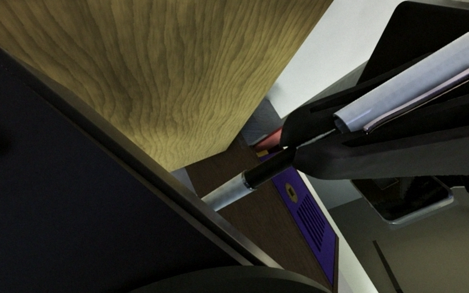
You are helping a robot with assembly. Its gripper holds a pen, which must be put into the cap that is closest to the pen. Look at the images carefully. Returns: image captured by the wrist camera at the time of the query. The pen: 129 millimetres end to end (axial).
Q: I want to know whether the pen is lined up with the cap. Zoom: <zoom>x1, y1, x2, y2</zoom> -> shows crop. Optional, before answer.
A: <zoom>260, 70, 380, 190</zoom>
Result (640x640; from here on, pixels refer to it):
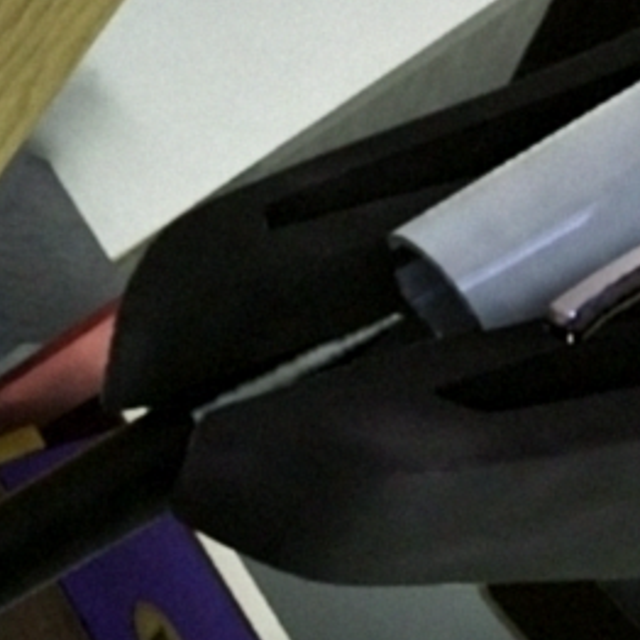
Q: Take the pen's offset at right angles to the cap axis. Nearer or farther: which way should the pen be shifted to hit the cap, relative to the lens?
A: Farther
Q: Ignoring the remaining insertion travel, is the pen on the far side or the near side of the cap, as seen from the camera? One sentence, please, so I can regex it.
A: It is on the near side.
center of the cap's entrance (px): (433, 297)
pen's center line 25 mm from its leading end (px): (65, 516)
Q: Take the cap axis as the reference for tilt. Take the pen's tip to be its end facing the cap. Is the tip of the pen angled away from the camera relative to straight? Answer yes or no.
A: no
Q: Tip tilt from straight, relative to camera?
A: 15° toward the camera.
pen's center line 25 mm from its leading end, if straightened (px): (40, 526)
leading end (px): (403, 315)
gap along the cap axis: 2 mm
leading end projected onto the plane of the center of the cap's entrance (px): (437, 295)
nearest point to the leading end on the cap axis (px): (400, 316)
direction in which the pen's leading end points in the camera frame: [0.69, -0.53, -0.49]
